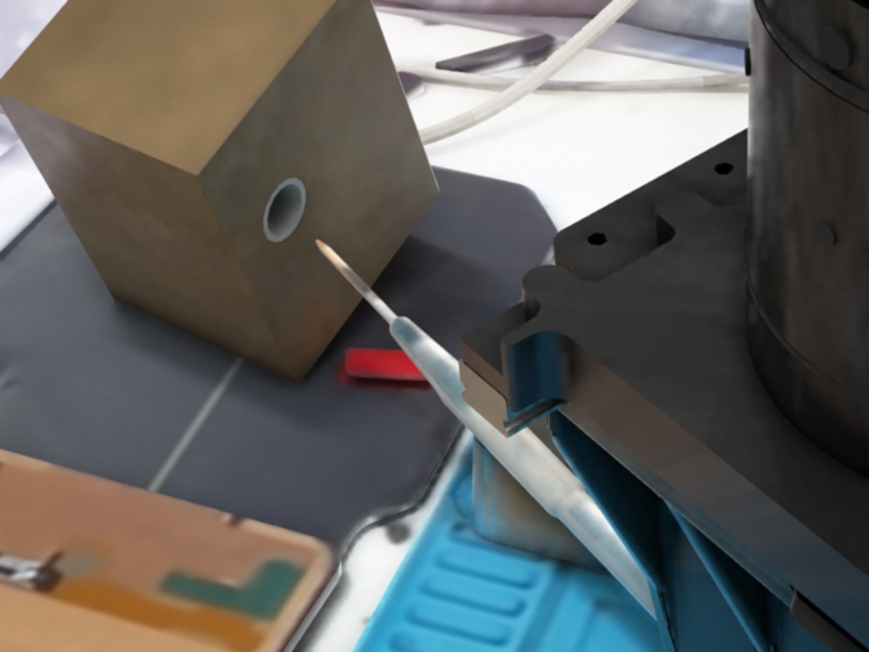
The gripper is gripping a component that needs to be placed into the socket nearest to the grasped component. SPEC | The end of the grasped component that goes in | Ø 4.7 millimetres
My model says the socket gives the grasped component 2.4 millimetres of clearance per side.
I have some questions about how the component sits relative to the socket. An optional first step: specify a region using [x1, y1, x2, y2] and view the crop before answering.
[260, 140, 500, 380]
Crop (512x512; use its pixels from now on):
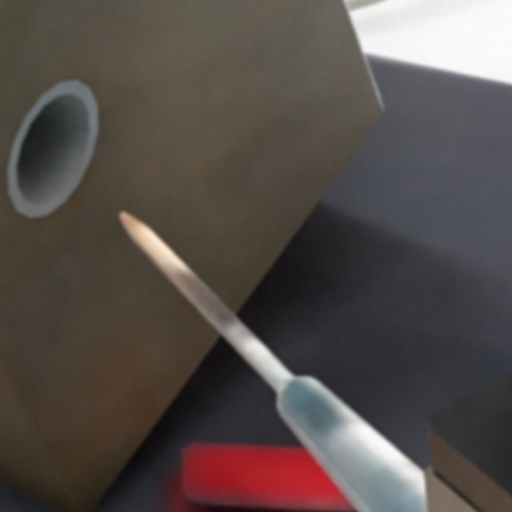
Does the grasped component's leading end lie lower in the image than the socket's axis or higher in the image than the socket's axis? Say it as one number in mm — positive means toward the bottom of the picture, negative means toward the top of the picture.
2.8
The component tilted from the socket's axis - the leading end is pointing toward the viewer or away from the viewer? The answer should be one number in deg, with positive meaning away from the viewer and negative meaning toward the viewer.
7
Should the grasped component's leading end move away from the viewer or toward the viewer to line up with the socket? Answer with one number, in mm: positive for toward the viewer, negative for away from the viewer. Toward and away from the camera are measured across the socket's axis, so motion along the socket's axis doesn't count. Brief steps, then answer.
Leading end at [121, 214], socket at [53, 149]
Gap along the axis ≈ 4.0 mm
Pushed straight in, it lands at [83, 198]
Its miss has a component of 46.6 px away from the viewer
Scale that way ≈ 6.48 px/mm
Offset = 46.6 / 6.48 = 7.2 mm
Final answer: 7.2
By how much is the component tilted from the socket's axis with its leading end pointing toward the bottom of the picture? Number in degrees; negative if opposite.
-18
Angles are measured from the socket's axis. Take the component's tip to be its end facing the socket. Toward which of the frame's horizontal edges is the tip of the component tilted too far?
Toward the top edge
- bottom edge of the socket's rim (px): [30, 203]
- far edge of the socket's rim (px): [82, 161]
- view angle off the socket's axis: 58°
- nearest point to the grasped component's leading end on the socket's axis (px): [91, 165]
